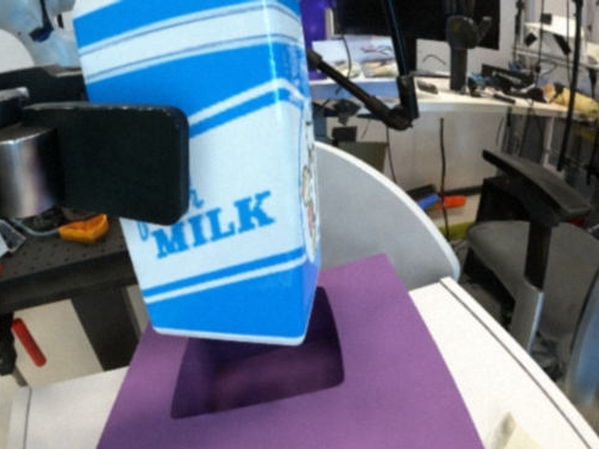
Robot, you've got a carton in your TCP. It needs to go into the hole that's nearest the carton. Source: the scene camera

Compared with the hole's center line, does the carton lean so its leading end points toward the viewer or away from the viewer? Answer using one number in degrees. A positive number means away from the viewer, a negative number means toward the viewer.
6

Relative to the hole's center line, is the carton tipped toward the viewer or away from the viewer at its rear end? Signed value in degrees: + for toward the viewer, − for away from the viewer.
6

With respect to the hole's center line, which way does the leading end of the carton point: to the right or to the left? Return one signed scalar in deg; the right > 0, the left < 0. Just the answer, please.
-12
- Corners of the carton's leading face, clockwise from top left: (203, 262), (320, 265), (303, 349), (153, 335)
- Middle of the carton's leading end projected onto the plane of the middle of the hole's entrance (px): (257, 328)
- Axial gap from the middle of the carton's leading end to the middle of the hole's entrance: 11 mm
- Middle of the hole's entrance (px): (255, 345)
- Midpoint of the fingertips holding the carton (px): (223, 148)

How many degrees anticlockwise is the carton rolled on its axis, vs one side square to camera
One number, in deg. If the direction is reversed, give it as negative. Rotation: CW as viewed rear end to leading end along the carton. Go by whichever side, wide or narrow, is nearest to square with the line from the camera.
-20
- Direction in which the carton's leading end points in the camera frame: [0.15, 0.83, 0.54]
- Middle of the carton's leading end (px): (244, 297)

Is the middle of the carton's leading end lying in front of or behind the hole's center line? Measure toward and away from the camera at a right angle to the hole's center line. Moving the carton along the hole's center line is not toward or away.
Behind

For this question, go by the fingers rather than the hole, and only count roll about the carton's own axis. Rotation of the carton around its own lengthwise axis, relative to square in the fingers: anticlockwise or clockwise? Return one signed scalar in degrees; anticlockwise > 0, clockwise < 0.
0

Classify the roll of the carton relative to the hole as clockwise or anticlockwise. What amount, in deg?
Clockwise, 13°

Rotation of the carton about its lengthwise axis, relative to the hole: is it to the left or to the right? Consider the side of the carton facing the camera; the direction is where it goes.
Left
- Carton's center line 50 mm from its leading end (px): (214, 112)
